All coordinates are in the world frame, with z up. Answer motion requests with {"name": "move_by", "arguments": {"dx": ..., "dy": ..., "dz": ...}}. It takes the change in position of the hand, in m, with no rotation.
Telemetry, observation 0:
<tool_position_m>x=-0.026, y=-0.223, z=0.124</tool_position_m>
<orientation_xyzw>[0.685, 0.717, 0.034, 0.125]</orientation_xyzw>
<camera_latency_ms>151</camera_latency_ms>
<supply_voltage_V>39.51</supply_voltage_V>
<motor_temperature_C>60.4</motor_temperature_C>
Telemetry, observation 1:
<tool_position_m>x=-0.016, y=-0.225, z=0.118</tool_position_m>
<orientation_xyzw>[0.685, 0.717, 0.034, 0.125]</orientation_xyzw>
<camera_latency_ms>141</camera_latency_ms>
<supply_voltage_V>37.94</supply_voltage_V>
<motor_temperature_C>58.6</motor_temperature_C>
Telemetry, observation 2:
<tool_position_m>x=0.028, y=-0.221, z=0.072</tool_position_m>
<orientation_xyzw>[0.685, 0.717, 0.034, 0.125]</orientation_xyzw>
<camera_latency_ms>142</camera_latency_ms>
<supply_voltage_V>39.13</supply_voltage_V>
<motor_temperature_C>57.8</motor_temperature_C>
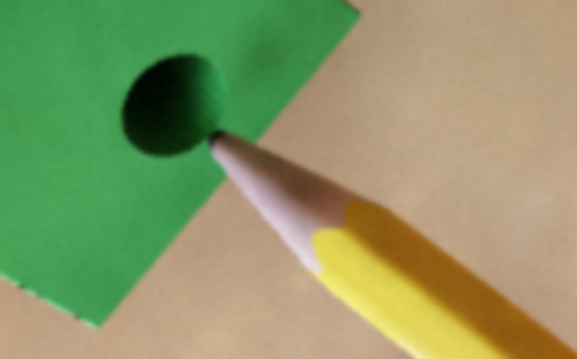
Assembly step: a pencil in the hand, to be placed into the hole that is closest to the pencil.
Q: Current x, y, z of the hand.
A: x=0.028, y=-0.221, z=0.072

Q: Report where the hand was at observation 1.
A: x=-0.016, y=-0.225, z=0.118
